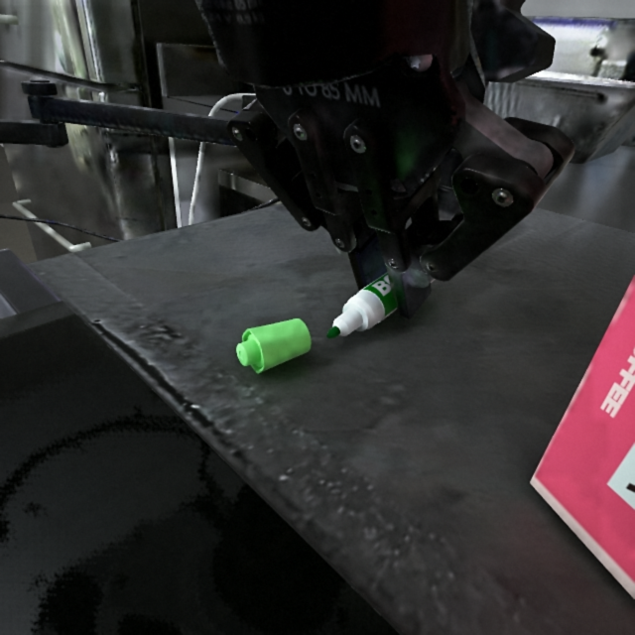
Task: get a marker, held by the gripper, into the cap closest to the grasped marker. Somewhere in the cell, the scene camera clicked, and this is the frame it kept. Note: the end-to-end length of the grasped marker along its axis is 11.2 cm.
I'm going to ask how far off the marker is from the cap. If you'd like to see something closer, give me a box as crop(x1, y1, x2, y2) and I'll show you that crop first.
crop(260, 280, 380, 400)
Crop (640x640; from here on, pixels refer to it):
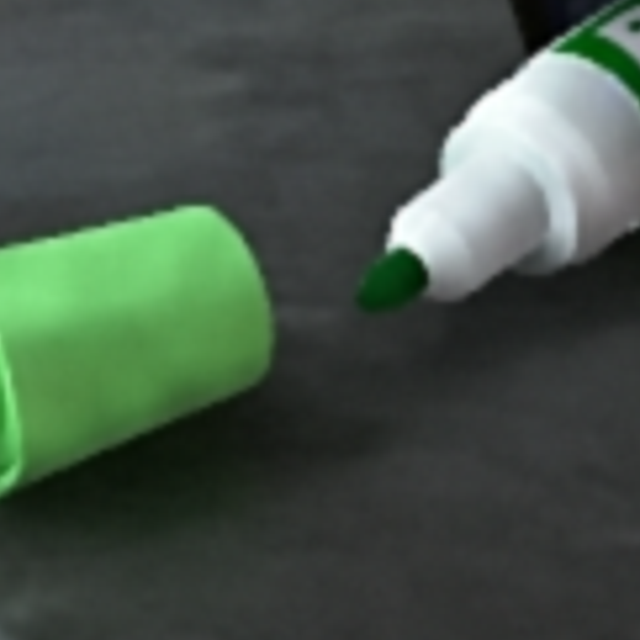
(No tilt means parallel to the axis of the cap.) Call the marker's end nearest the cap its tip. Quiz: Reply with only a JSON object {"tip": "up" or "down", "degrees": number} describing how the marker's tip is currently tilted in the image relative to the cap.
{"tip": "down", "degrees": 14}
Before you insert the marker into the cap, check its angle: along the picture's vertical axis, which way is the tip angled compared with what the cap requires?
Down
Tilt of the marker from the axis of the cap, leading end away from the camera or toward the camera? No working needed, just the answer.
toward
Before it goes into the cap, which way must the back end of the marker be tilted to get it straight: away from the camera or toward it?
The back end must be tilted 5° toward the camera.
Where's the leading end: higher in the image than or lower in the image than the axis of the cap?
lower
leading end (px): (362, 304)
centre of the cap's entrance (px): (219, 296)
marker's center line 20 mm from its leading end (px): (513, 194)
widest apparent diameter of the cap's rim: 171 px
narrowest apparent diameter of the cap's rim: 80 px
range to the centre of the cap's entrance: 18.7 cm
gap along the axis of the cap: 12 mm
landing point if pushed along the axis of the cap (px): (238, 347)
